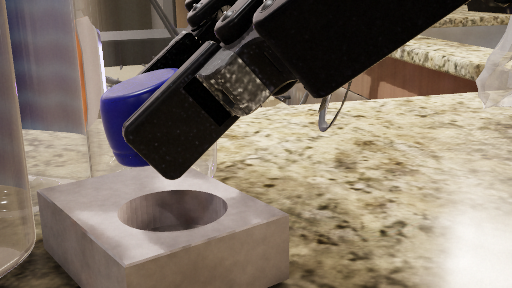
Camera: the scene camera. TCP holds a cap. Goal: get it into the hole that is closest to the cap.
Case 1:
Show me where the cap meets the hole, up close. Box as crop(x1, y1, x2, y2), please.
crop(30, 18, 300, 288)
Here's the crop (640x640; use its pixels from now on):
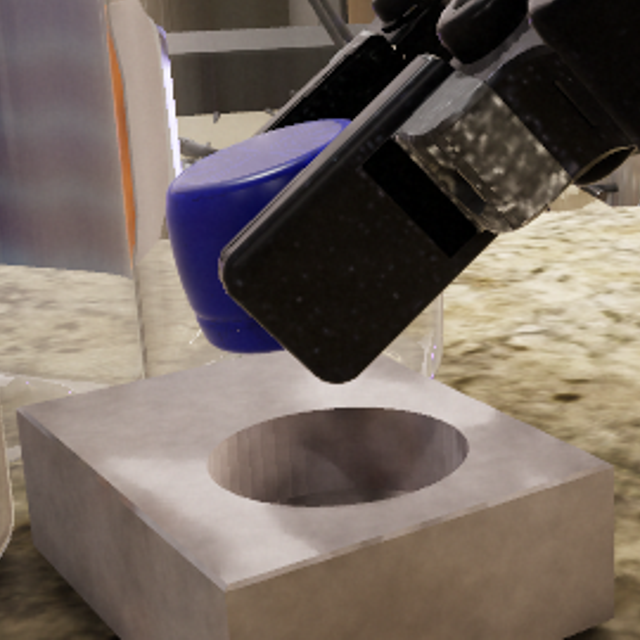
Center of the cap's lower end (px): [317, 306]
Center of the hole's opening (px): [339, 452]
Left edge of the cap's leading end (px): [210, 342]
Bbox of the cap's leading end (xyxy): [210, 258, 423, 360]
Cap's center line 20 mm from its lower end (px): [265, 170]
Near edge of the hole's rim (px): [343, 505]
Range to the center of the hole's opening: 20.1 cm
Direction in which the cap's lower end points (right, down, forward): [0.28, 0.89, 0.35]
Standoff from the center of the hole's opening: 22 mm
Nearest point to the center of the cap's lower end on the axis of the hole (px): [330, 304]
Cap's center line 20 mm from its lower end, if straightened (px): [308, 161]
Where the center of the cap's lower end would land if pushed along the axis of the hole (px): [326, 455]
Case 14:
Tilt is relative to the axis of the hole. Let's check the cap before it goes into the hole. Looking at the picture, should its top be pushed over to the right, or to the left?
Right
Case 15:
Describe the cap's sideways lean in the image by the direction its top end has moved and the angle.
Left, 16°
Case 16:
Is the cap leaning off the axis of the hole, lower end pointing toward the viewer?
No
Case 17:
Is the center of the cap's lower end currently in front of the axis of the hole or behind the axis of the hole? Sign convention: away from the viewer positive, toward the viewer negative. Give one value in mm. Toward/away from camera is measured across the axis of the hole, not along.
-1
